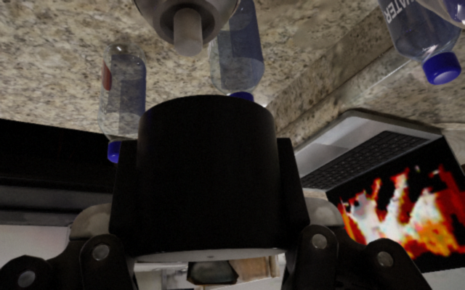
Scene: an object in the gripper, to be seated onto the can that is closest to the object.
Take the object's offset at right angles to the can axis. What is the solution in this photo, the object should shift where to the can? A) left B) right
A
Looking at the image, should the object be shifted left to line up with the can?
Yes
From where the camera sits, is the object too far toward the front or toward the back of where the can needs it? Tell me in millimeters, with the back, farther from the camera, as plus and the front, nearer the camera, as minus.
+3 mm
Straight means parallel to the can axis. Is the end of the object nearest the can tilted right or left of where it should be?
right
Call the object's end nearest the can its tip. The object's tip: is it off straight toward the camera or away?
Toward, by 4°.
